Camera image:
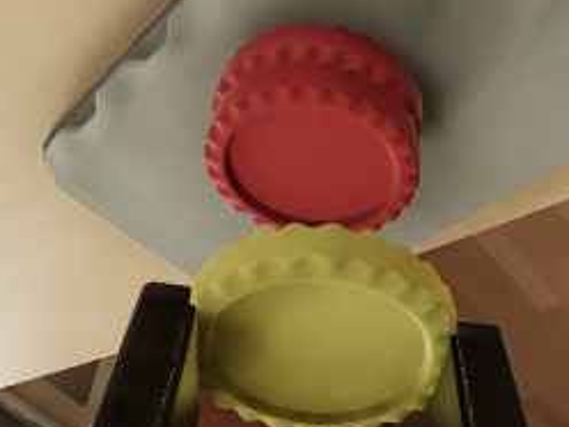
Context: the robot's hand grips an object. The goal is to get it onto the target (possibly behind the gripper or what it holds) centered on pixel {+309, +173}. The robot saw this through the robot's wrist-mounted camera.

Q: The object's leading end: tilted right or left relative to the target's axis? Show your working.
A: Leading end at (320, 322)
10 mm back along its center line: (316, 389)
If it were straight, that would be at (309, 396)
The difference has a component of 5.6 px right
At about 9.06 px/mm, that's 5.6 / 9.06 = 0.6 mm
Its back end leans asin(0.6 / 10) = 3° that way, so its leading end points left
Final answer: Left
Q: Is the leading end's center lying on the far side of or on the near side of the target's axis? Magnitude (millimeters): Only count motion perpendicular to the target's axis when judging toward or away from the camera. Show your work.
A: Leading end at (320, 322), target at (309, 173)
Gap along the axis ≈ 27.5 mm
Pushed straight on, it lands at (344, 158)
Its miss has a component of 20.3 px to the near side
Scale that way ≈ 4.83 px/mm
Offset = 20.3 / 4.83 = 4.2 mm
Final answer: 4.2 mm to the near side
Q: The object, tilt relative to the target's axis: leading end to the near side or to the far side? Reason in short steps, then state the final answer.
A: Leading end at (320, 322)
10 mm back along its center line: (316, 389)
If it were straight, that would be at (309, 396)
The difference has a component of 6.6 px to the near side
At about 4.06 px/mm, that's 6.6 / 4.06 = 1.6 mm
Its back end leans asin(1.6 / 10) = 9° that way, so its leading end points to the far side
Final answer: Far side
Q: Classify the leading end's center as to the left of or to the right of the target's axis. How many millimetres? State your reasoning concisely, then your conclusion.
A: Leading end at (320, 322), target at (309, 173)
Gap along the axis ≈ 27.5 mm
Pushed straight on, it lands at (344, 158)
Its miss has a component of 31.9 px right
Scale that way ≈ 6.95 px/mm
Offset = 31.9 / 6.95 = 4.6 mm
Final answer: 4.6 mm right
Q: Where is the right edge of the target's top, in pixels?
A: (418, 191)
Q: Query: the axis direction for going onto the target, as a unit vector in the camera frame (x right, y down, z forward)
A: [0.10, -0.71, 0.70]
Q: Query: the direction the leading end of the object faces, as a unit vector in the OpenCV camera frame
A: [0.02, -0.60, 0.80]
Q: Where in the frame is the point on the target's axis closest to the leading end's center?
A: (279, 333)
